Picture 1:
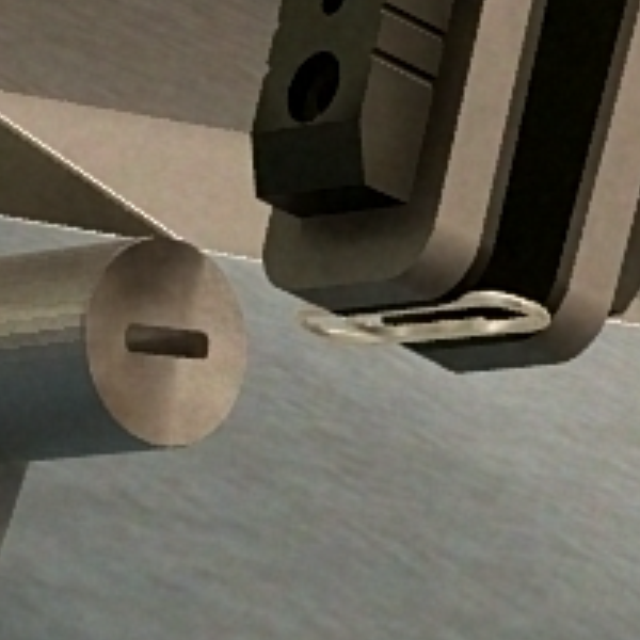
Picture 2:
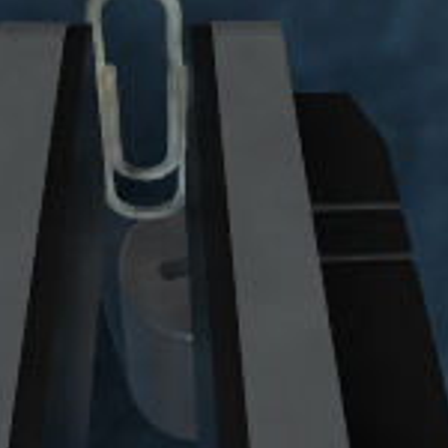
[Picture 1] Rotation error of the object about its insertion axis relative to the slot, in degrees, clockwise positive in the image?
+14.9
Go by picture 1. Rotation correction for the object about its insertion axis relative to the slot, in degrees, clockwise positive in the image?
-14.9
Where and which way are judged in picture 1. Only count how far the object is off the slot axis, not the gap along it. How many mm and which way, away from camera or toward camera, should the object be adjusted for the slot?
6 mm toward the camera.
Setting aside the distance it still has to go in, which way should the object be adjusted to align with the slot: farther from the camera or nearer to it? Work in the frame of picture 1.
Nearer
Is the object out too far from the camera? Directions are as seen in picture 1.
Yes
